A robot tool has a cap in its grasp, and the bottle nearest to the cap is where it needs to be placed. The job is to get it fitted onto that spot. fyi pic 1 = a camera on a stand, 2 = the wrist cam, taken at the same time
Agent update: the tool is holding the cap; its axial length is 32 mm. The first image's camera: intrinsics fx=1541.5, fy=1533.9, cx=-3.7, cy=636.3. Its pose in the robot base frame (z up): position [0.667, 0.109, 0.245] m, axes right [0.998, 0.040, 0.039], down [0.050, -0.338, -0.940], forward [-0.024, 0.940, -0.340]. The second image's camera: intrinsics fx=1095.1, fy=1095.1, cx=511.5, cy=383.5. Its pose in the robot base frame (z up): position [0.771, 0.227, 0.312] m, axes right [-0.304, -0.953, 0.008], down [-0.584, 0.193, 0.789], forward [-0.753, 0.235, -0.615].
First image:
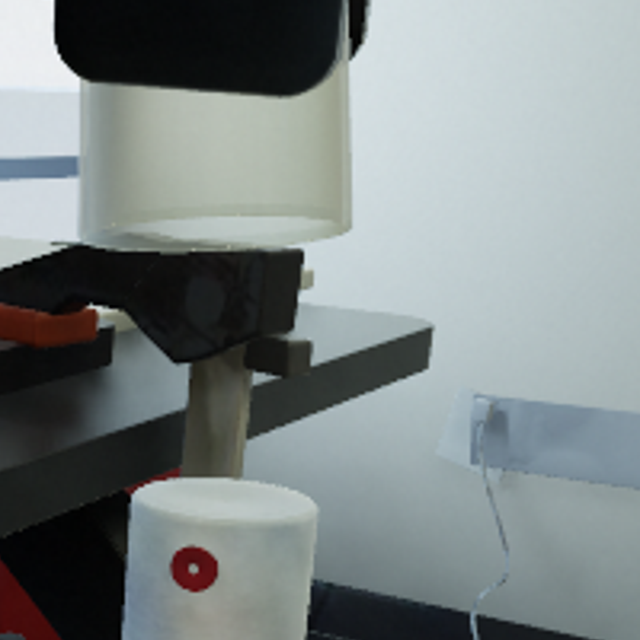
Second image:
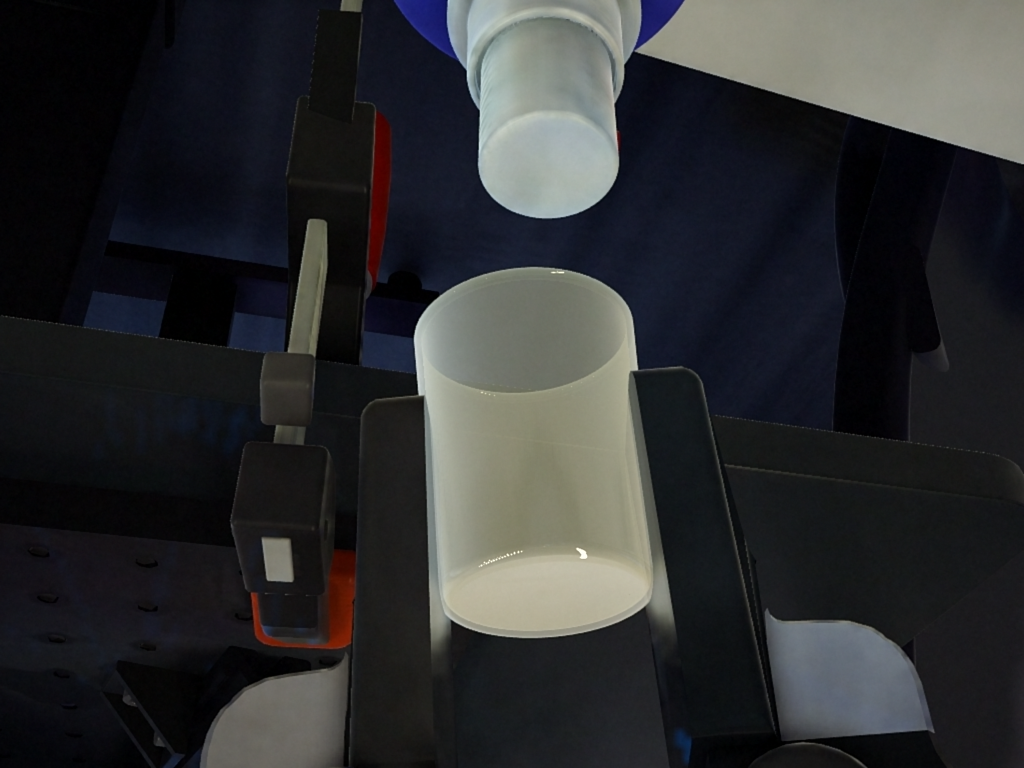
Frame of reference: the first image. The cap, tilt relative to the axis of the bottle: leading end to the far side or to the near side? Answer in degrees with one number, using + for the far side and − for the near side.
3
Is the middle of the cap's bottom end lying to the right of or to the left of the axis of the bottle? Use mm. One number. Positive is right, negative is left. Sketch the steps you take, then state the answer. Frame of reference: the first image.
Leading end at (213, 232), bottle at (224, 496)
Gap along the axis ≈ 23.4 mm
Pushed straight on, it lands at (192, 484)
Its miss has a component of 33.6 px left
Scale that way ≈ 10.71 px/mm
Offset = 33.6 / 10.71 = 3.1 mm
Answer: -3.1
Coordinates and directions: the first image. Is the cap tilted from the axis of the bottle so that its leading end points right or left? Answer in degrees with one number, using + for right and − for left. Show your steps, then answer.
Leading end at (213, 232)
10 mm back along its center line: (212, 116)
If it were straight, that would be at (223, 116)
The difference has a component of 10.5 px left
At about 11.44 px/mm, that's 10.5 / 11.44 = 0.9 mm
Its rear end leans asin(0.9 / 10) = 5° that way, so its leading end points right
Answer: 5
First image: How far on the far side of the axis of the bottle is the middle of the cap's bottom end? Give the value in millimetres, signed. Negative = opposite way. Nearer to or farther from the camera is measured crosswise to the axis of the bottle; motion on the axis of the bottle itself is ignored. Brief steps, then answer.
The first image: leading end at (213, 232), bottle at (224, 496)
The second image: leading end at (523, 336), bottle at (548, 169)
Let g be the gap along the axis, d the offset away from the first image's camera, and s the offset to the right in the first image
s ≈ -3.1 mm
In the first image it looks 23.7 mm out along the axis: 0.97 g + 0.24 d = 23.7
In the second image it looks -3.6 mm across the axis (right is positive): -0.99 d - 0.14 s = -3.6
Solving: g = 23.4 mm, d = 4.1 mm
Answer: 4.1
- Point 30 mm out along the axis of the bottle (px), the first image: (256, 160)
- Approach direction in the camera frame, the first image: [-0.04, 0.94, 0.34]
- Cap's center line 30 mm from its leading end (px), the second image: (547, 586)
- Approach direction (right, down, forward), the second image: [-0.01, -0.79, 0.61]
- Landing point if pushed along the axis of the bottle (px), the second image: (521, 193)
